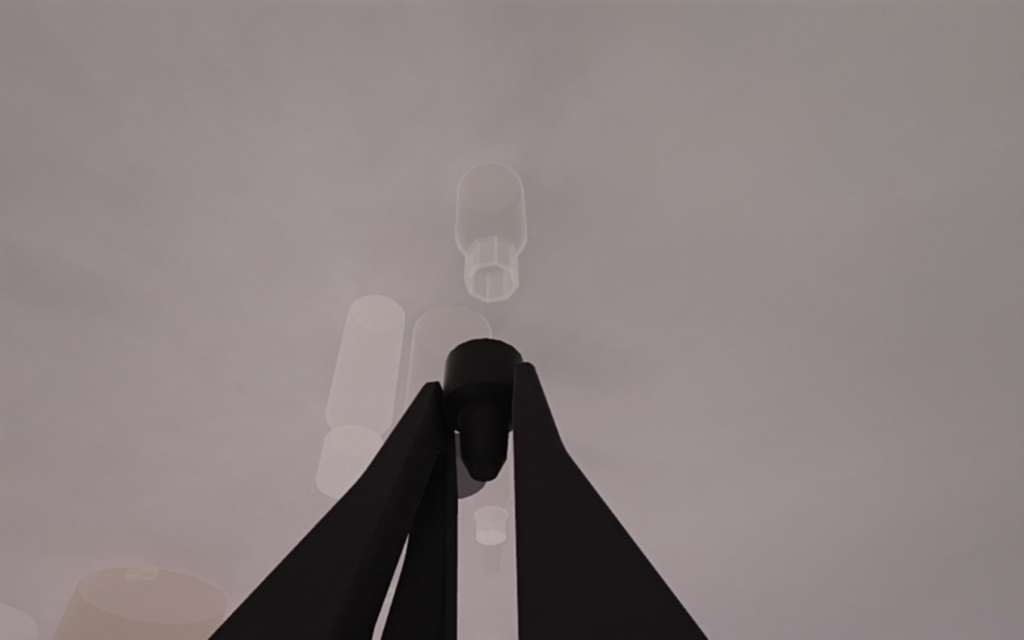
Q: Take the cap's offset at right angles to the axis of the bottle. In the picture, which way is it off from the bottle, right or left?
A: left

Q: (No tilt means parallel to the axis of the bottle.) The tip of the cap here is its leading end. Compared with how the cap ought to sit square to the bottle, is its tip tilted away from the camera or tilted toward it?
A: Away from the camera

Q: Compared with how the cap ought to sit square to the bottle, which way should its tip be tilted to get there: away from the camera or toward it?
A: Toward it

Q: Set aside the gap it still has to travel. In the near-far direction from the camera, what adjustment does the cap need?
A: Move it nearer the camera.

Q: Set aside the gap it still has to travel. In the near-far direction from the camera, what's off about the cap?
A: It's too far from the camera.
